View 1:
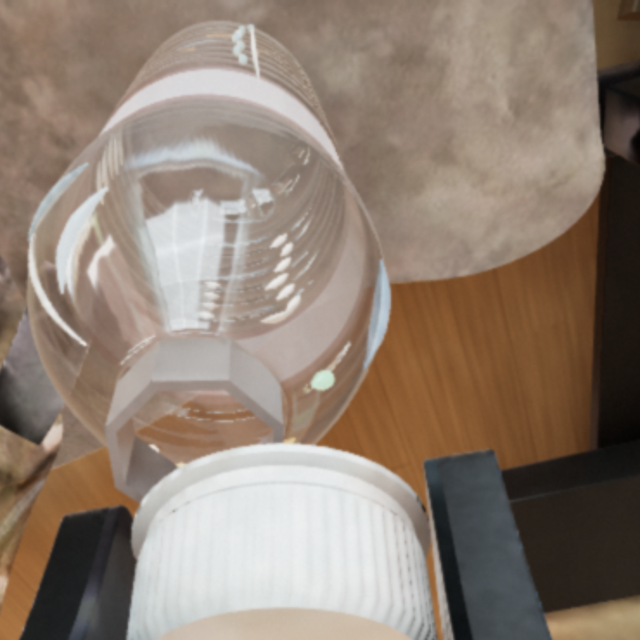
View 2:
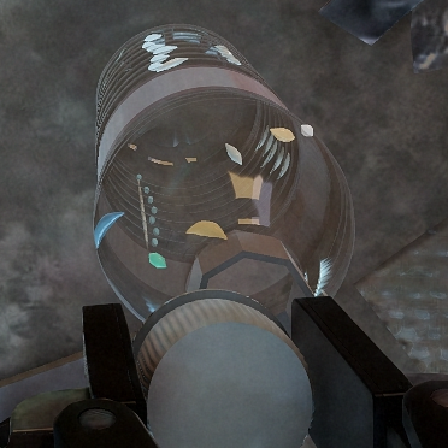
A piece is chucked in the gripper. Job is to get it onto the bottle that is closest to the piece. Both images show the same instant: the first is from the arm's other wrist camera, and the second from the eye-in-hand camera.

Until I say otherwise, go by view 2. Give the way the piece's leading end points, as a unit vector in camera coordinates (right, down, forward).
[-0.02, -0.01, 1.00]
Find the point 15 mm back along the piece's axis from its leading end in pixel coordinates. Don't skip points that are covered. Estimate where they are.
[229, 403]
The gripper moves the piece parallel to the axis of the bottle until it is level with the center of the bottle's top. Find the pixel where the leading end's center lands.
[197, 318]
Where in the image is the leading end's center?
[211, 374]
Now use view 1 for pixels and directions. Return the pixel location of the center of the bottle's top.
[196, 457]
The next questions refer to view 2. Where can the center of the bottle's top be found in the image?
[253, 307]
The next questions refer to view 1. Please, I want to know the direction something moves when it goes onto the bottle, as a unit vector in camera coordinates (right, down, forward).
[-0.04, -0.62, 0.78]
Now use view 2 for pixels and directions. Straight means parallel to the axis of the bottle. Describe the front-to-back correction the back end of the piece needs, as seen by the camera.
Leaning away from the camera
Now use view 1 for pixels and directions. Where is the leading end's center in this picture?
[281, 542]
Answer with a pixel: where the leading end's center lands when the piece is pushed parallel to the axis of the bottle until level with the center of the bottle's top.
[274, 426]
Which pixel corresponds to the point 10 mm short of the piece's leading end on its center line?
[282, 627]
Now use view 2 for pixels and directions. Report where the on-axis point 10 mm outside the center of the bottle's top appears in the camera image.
[261, 330]
